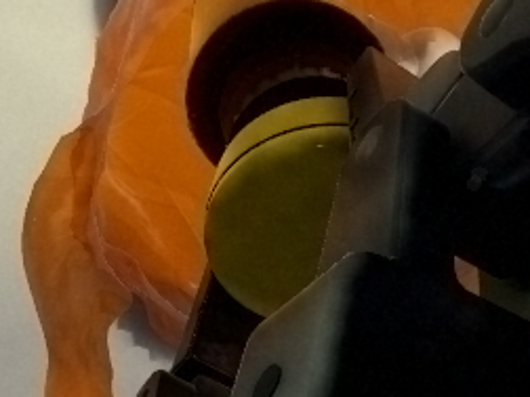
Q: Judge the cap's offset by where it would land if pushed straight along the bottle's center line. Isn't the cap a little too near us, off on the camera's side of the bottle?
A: No
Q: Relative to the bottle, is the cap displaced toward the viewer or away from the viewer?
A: Away from the viewer
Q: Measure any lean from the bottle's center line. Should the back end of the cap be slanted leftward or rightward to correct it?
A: It should be slanted rightward.
